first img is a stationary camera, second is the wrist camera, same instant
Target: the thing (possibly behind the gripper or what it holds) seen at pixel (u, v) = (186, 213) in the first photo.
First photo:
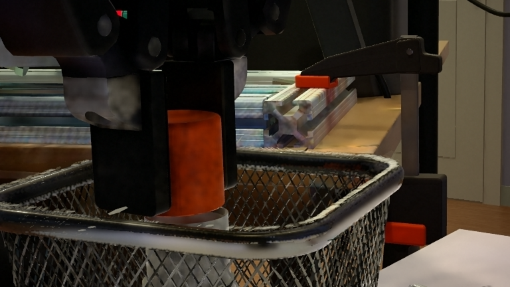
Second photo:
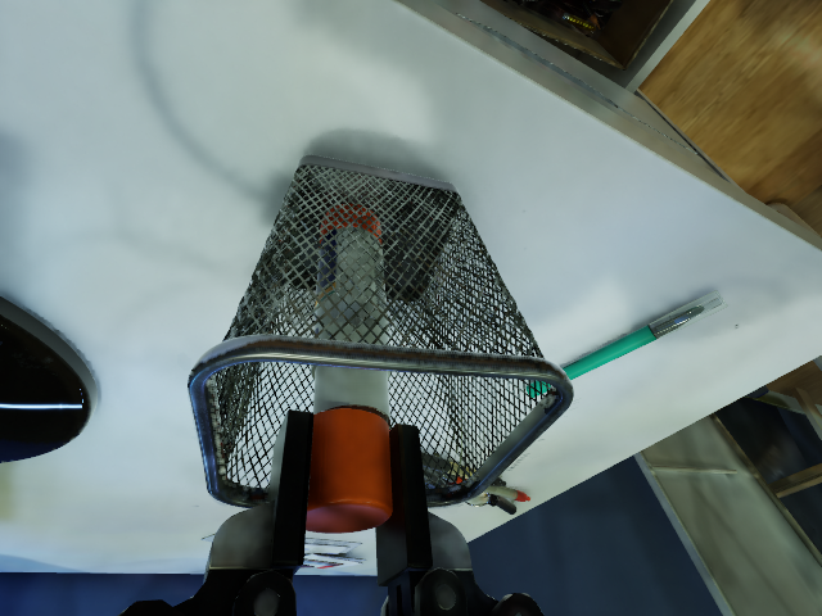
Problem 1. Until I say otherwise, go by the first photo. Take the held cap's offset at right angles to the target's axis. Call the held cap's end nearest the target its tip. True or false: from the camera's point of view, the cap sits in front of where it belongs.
True
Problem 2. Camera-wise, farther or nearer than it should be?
Nearer
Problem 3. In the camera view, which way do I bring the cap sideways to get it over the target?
To the right
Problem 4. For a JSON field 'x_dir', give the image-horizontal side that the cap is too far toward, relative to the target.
left
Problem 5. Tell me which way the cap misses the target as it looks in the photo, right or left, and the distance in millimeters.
Left, 2.7 millimeters
